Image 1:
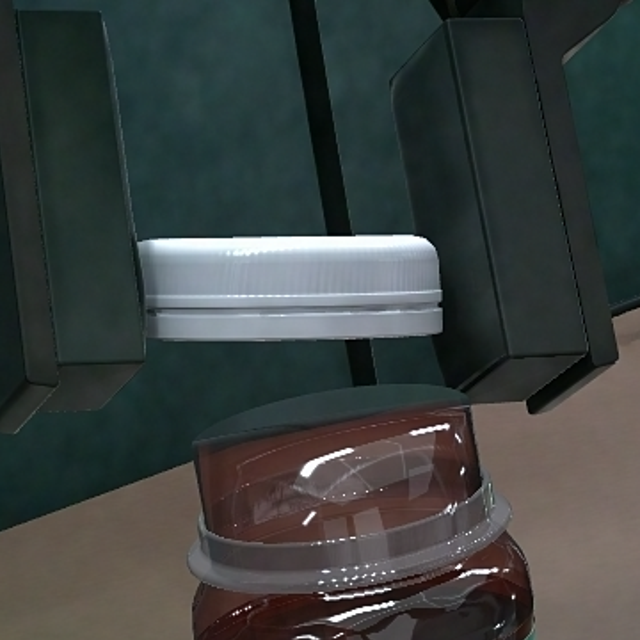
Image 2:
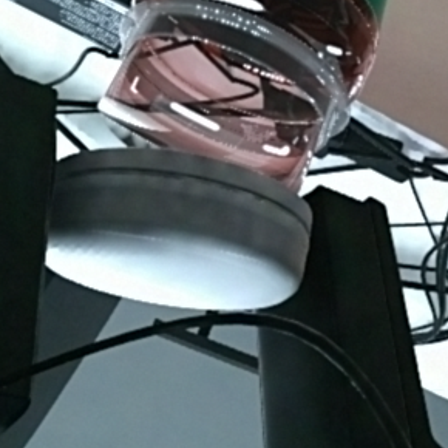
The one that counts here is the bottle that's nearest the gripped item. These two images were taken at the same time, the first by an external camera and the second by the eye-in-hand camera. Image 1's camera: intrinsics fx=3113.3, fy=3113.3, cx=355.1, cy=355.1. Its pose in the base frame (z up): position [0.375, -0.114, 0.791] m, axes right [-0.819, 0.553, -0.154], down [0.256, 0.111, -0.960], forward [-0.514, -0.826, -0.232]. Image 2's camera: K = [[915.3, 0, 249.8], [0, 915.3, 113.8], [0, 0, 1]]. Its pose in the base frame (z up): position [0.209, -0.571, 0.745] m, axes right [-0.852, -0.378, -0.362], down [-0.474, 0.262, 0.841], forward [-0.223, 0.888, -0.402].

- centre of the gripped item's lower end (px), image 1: [282, 334]
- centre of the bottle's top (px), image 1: [330, 423]
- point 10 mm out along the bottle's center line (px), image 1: [317, 345]
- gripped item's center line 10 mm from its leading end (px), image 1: [281, 255]
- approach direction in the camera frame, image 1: [0.15, 0.96, 0.23]
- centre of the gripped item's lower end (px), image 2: [178, 200]
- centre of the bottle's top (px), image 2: [198, 150]
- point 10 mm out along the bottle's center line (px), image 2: [173, 205]
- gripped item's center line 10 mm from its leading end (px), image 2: [167, 265]
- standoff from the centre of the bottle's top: 11.0 mm
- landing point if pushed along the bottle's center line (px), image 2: [206, 138]
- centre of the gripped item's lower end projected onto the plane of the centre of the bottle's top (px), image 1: [296, 418]

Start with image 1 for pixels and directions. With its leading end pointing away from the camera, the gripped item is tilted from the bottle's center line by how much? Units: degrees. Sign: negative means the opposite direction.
-10.9

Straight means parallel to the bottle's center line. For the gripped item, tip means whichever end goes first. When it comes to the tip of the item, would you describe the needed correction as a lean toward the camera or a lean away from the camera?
Away

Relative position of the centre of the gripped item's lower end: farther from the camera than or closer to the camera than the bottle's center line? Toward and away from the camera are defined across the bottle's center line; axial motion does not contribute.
farther

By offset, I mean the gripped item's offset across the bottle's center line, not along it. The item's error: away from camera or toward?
Away from the camera.

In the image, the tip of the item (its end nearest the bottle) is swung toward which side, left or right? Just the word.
left

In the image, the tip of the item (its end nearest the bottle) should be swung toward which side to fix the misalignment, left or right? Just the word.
right
